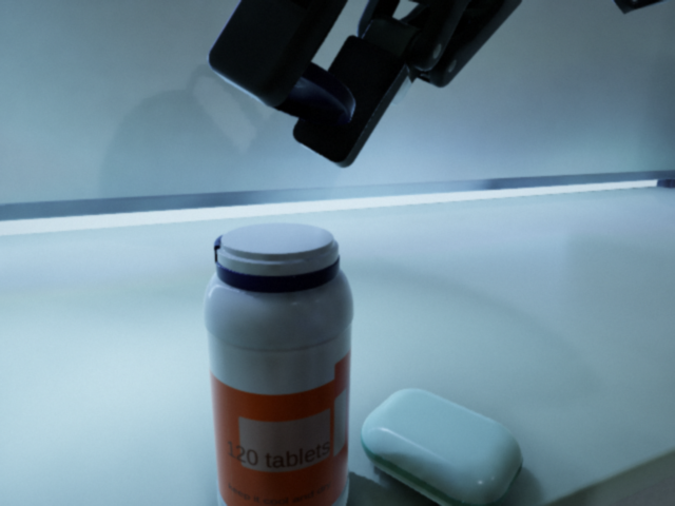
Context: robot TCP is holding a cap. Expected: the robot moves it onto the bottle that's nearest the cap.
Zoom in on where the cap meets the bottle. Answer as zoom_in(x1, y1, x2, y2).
zoom_in(180, 0, 460, 280)
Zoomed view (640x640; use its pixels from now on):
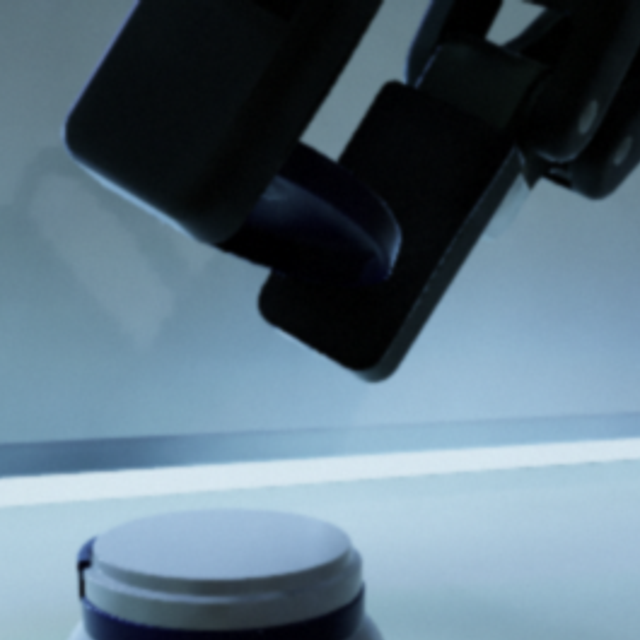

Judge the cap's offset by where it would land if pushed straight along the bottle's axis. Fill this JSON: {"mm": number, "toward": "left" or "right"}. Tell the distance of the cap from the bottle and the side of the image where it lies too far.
{"mm": 2.1, "toward": "right"}

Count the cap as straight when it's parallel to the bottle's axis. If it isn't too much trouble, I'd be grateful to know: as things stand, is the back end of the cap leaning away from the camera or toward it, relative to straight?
Away

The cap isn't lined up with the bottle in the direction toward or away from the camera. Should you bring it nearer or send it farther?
Farther

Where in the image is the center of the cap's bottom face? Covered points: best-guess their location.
[235, 216]

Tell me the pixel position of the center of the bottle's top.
[224, 538]

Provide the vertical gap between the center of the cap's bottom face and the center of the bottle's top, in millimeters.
41.8

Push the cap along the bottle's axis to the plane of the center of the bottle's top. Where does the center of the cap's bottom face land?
[239, 546]
